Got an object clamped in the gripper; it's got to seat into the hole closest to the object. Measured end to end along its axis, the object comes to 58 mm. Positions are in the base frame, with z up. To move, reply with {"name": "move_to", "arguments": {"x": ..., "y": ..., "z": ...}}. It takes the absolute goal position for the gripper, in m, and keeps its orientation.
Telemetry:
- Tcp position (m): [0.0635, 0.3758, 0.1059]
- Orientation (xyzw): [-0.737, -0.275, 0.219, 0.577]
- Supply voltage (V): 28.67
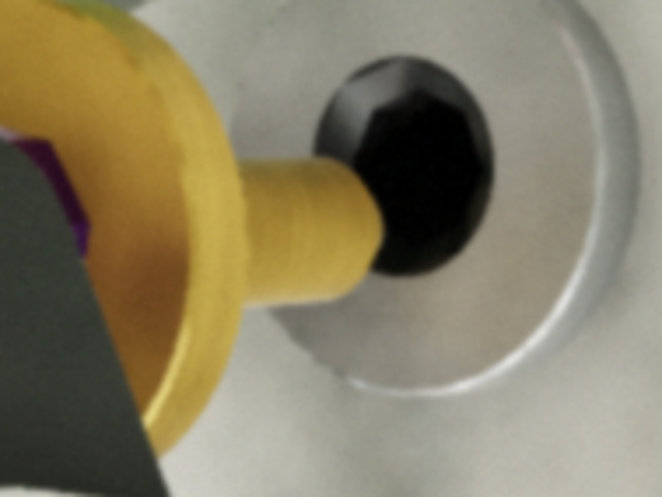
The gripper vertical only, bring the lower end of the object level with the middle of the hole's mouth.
{"name": "move_to", "arguments": {"x": 0.0635, "y": 0.3758, "z": 0.1025}}

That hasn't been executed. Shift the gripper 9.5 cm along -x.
{"name": "move_to", "arguments": {"x": -0.0315, "y": 0.3758, "z": 0.1059}}

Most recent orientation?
[-0.737, -0.275, 0.219, 0.577]
